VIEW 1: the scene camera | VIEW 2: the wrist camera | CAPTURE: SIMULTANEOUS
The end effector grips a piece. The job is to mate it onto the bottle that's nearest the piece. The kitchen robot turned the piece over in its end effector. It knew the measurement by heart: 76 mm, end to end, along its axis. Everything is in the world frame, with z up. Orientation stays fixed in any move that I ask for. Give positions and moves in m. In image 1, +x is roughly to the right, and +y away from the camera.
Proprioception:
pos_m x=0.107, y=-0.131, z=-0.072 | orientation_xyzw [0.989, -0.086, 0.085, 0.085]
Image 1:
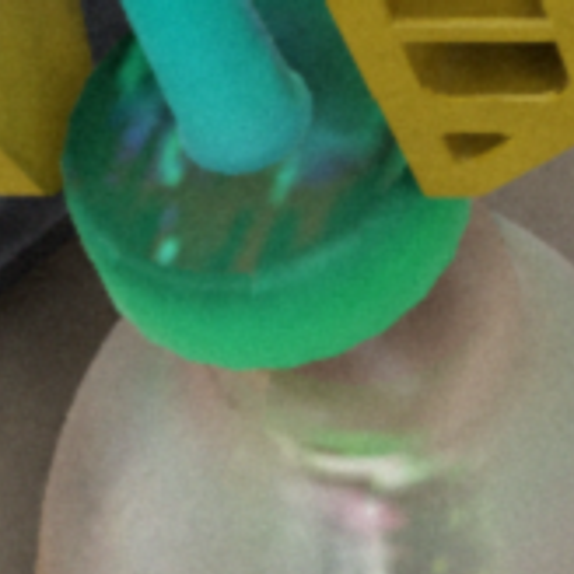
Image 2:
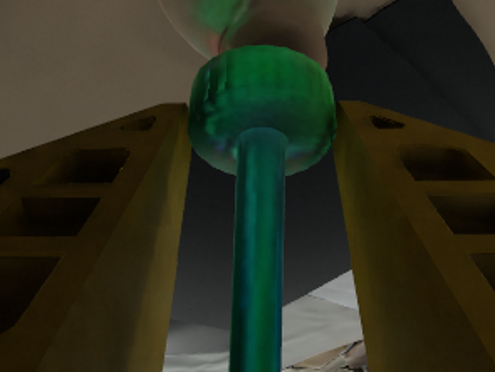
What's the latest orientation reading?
[0.989, -0.086, 0.085, 0.085]
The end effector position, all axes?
x=0.107, y=-0.131, z=-0.072
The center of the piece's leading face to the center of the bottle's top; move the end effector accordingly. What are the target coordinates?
x=0.113, y=-0.132, z=-0.078
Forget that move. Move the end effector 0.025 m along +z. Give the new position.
x=0.107, y=-0.131, z=-0.047
